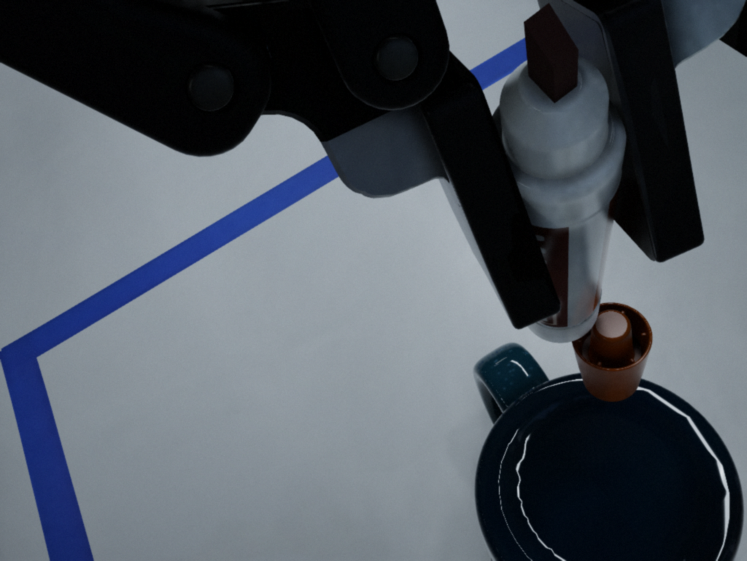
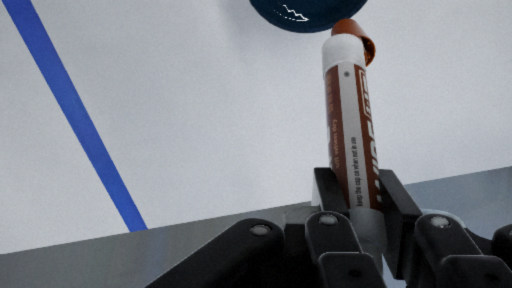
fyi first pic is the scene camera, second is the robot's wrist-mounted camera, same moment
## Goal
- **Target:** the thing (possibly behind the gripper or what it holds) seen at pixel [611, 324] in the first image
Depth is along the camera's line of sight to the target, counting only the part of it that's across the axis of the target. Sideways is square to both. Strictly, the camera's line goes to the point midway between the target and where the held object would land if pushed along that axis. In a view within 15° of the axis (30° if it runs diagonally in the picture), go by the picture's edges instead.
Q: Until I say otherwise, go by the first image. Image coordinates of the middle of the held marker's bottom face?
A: [559, 306]

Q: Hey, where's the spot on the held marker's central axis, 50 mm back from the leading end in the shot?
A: [557, 240]

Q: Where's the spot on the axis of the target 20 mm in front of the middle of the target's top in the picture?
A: [611, 278]

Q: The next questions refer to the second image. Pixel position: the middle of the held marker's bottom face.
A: [341, 48]

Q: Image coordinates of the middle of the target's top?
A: [358, 60]

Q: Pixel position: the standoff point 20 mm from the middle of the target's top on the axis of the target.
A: [369, 83]

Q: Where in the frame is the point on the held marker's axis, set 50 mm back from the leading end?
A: [351, 143]

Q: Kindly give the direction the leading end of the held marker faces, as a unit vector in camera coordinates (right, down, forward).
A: [0.04, -0.82, 0.57]

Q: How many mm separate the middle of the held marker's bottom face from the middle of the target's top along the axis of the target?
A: 4 mm

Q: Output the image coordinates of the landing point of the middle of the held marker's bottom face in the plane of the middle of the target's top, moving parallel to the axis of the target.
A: [340, 44]

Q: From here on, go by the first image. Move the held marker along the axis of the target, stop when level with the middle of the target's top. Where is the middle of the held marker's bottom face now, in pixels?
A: [560, 314]

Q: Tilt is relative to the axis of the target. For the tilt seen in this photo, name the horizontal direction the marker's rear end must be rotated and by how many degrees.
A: Left, 2°

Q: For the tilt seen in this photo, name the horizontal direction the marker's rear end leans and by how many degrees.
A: Right, 2°

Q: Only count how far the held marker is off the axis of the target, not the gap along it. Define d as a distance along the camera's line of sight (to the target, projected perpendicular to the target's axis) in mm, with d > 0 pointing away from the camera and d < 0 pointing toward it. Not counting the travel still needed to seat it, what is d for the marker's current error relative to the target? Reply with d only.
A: 3

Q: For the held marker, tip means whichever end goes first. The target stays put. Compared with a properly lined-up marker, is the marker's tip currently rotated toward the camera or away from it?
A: The tip is rotated 17° away from the camera.

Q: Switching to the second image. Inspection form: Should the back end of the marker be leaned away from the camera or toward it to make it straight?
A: The back end should be leaned 12° toward the camera.

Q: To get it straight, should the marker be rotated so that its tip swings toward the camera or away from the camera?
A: Away from the camera
